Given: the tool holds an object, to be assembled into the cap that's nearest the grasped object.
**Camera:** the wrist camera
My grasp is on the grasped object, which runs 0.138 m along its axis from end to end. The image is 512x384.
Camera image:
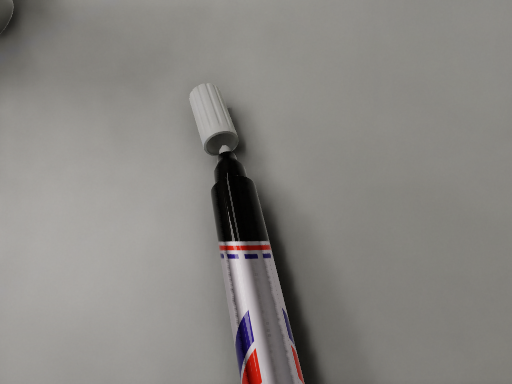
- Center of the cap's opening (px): (221, 144)
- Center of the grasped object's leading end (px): (224, 145)
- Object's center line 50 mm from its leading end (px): (248, 265)
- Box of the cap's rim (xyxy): [206, 133, 236, 155]
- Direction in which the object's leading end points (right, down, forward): [-0.19, -0.76, 0.62]
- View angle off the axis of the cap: 48.9 degrees
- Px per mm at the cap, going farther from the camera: 1.8
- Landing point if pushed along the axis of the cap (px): (221, 139)
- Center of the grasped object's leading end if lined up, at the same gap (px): (223, 151)

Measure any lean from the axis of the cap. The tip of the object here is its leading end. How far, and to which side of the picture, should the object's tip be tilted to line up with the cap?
5.3° to the left

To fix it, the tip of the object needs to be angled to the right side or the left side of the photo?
It needs to be angled to the left side.

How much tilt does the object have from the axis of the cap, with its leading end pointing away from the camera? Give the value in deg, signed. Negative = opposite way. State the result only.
+4.5

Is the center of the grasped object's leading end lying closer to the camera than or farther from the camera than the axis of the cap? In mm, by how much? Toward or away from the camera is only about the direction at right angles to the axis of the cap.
Closer, 2.6 mm

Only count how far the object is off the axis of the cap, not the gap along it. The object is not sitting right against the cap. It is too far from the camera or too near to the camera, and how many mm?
Too near to the camera, by 2.6 mm.
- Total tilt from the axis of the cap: 7.0 degrees
